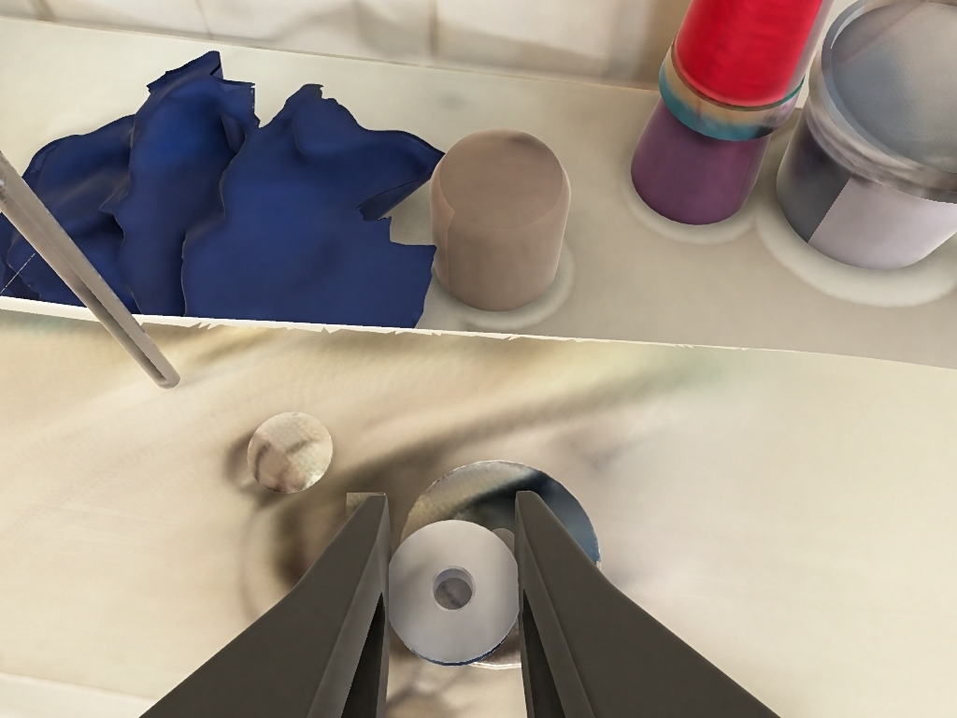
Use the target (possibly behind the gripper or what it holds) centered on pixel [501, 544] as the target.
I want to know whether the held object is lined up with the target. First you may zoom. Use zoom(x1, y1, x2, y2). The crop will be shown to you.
zoom(340, 468, 590, 718)
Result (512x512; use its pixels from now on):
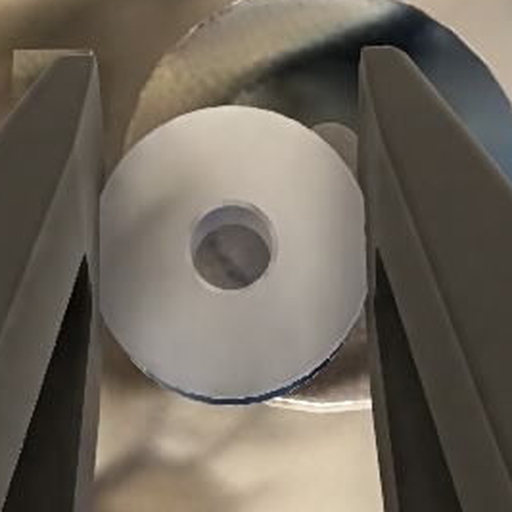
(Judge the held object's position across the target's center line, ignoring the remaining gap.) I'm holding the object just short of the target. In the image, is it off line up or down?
down
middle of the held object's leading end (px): (232, 263)
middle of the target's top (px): (330, 156)
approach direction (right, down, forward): [-0.02, 0.41, 0.91]
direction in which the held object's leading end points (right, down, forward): [-0.02, 0.41, 0.91]
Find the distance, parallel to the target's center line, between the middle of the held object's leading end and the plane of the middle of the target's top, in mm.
Unclear from nearly end-on: about 0 to 6 mm. A side view would settle it.
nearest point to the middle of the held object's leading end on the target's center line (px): (332, 147)
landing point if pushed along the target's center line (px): (233, 269)
